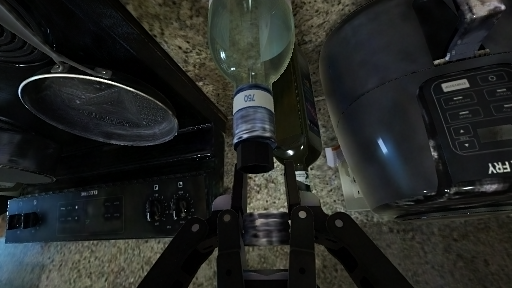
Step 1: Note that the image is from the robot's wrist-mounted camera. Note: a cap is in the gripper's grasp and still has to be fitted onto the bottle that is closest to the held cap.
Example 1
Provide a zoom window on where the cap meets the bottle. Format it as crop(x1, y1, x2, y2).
crop(200, 140, 330, 270)
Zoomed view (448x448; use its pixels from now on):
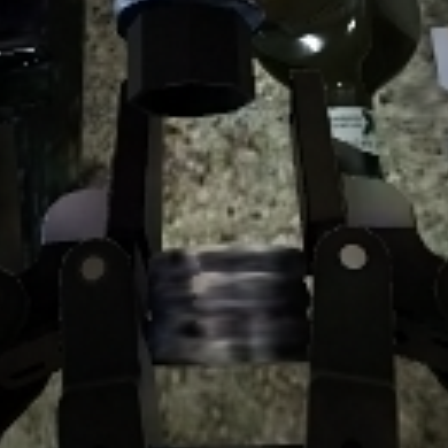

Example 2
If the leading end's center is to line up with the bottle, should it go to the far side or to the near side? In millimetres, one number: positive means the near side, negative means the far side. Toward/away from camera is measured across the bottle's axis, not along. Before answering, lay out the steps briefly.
Leading end at [226, 256], bottle at [191, 100]
Gap along the axis ≈ 27.2 mm
Pushed straight on, it lands at [219, 114]
Its miss has a component of 15.1 px to the far side
Scale that way ≈ 1.45 px/mm
Offset = 15.1 / 1.45 = 10.4 mm
=> 10.4

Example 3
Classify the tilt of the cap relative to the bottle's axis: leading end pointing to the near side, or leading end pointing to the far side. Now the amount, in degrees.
far side, 3°

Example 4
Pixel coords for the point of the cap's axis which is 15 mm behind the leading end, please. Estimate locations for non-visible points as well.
[229, 345]

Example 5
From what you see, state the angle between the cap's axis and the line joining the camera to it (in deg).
82°

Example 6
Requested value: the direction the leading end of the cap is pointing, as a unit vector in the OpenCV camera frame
[-0.02, -0.89, 0.45]

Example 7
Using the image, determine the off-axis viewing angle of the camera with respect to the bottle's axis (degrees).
73°

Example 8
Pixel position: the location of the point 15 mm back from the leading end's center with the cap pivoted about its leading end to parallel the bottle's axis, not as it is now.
[231, 345]

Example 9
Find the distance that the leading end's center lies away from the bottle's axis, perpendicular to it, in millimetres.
11.7 mm
